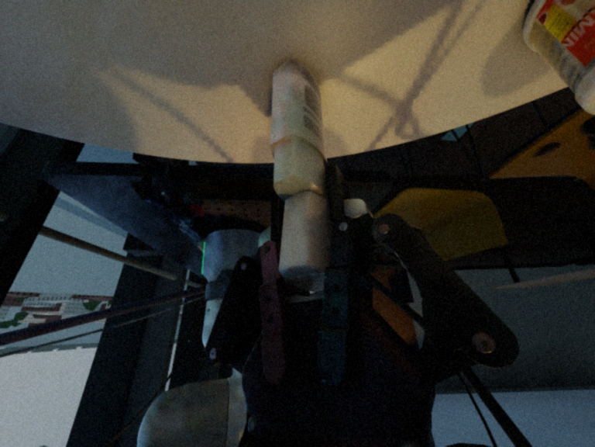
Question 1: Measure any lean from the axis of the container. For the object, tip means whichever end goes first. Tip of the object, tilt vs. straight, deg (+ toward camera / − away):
-7.2°

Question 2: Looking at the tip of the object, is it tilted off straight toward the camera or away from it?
Away

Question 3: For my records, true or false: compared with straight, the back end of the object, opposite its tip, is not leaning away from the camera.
True

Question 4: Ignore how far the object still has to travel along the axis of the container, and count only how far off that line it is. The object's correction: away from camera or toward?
Toward the camera.

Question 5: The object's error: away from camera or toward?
Away from the camera.

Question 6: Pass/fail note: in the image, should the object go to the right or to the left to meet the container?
To the left

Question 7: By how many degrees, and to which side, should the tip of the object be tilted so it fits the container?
3.8° to the left

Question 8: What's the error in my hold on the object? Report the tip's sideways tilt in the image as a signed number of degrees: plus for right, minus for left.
3.8°

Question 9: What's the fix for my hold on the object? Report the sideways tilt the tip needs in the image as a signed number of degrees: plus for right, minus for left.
-3.8°
